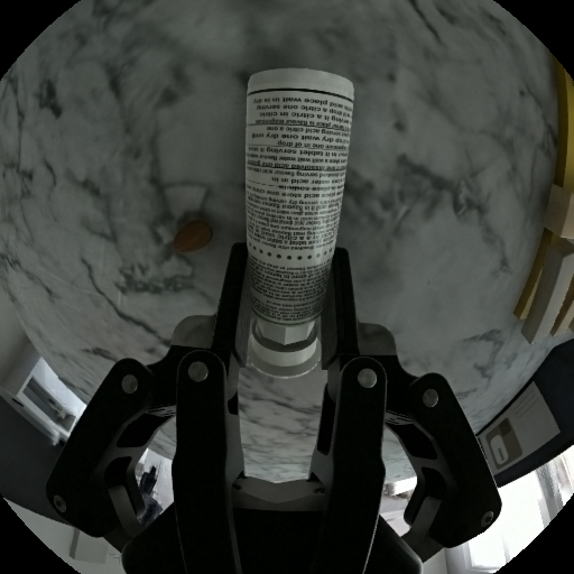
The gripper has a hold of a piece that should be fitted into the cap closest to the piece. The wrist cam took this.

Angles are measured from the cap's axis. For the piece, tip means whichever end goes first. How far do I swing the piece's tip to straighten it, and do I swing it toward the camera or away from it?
4°, toward the camera
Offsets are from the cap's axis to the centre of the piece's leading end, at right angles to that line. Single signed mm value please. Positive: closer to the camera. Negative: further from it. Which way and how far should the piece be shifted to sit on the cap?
-2
